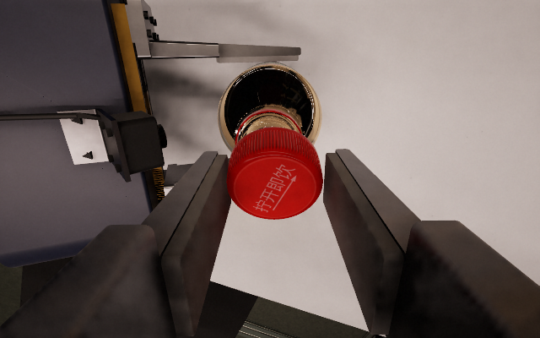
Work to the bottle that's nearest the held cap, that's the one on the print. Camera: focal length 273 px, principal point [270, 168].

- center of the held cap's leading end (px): [274, 164]
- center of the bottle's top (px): [269, 153]
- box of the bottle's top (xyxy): [238, 123, 300, 181]
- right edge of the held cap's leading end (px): [318, 164]
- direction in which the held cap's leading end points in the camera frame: [-0.01, -0.62, 0.78]
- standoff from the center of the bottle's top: 1.8 cm
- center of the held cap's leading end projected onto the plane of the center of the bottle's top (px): [273, 147]

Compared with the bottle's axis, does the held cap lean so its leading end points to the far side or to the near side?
near side

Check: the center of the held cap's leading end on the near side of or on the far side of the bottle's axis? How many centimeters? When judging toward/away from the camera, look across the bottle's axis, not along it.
0.3 cm to the near side
